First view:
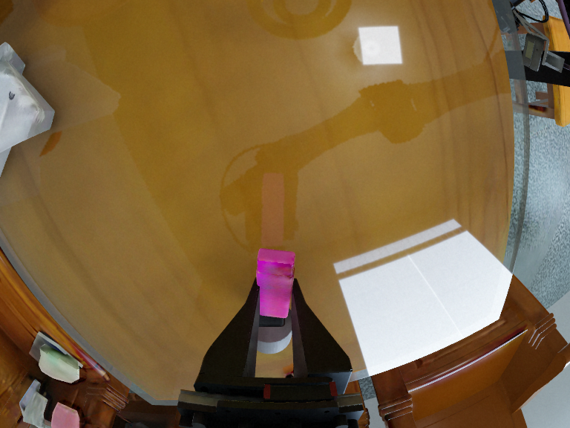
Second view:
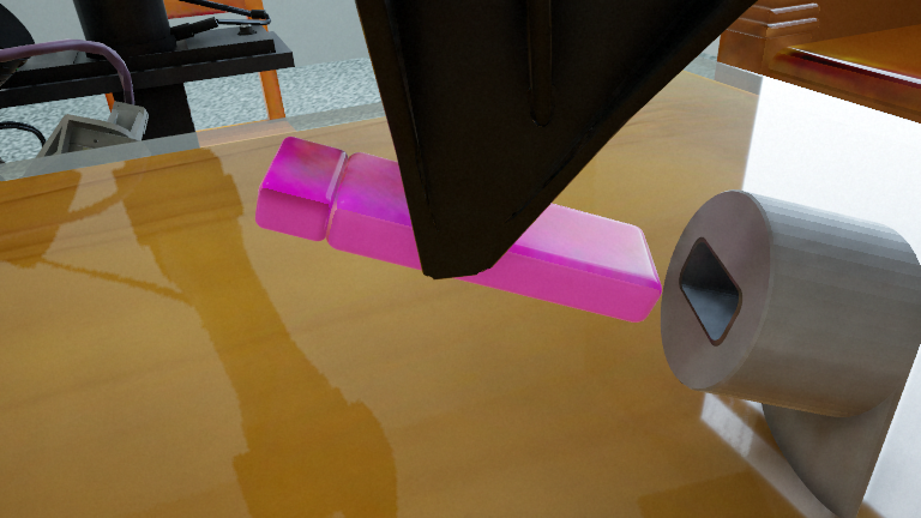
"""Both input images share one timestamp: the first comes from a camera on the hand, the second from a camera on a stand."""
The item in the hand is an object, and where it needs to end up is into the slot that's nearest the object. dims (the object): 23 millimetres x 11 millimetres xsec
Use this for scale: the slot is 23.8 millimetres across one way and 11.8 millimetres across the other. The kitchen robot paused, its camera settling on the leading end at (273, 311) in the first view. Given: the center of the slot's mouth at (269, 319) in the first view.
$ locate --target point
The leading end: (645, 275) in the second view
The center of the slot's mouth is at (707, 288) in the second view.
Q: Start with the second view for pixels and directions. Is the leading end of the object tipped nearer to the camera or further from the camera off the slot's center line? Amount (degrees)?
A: Further, 0.9°

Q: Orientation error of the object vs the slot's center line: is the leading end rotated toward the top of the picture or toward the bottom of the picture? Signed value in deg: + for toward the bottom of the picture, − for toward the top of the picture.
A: 2.3

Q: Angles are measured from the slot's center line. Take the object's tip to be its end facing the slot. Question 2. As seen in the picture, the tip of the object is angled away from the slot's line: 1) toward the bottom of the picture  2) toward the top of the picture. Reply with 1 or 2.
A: 1

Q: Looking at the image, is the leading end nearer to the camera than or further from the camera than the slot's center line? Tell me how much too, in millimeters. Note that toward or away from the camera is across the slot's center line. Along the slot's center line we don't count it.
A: Further, 4 mm

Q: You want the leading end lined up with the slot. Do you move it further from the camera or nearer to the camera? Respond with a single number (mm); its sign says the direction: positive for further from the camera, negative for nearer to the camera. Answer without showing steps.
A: -4

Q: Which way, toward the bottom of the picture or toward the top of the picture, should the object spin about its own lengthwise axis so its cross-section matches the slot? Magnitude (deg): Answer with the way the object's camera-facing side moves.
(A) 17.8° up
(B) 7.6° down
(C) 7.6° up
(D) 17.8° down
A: C

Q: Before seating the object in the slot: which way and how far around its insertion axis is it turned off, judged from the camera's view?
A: clockwise 7.6°

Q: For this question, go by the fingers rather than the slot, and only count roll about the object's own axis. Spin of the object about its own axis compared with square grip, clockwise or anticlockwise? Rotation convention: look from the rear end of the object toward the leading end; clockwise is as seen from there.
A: Clockwise
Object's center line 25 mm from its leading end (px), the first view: (274, 298)
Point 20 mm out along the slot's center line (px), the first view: (269, 309)
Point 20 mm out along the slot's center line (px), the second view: (616, 269)
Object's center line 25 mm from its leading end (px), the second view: (533, 246)
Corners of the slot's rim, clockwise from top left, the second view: (700, 236), (742, 297), (715, 346), (678, 281)
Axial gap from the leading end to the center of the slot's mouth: 12 mm
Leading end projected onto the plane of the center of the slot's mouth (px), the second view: (698, 286)
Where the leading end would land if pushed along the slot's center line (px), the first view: (273, 317)
